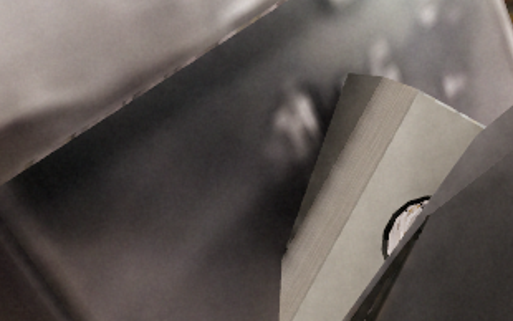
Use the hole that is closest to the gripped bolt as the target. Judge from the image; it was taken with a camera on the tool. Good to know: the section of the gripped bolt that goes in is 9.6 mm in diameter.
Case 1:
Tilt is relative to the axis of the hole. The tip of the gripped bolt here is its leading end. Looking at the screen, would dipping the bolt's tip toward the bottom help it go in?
No
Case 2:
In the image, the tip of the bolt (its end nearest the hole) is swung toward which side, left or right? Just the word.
left
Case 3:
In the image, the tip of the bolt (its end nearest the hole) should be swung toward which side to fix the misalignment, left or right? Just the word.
right
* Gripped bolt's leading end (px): (429, 245)
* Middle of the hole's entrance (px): (430, 243)
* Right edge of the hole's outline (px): (478, 241)
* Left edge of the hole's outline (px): (381, 246)
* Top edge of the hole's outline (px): (429, 195)
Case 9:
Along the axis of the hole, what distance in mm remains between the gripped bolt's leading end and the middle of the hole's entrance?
Can't tell exactly when looking along the axis: roughly 0 to 9 mm. A side view would settle it.
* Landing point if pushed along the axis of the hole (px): (426, 241)
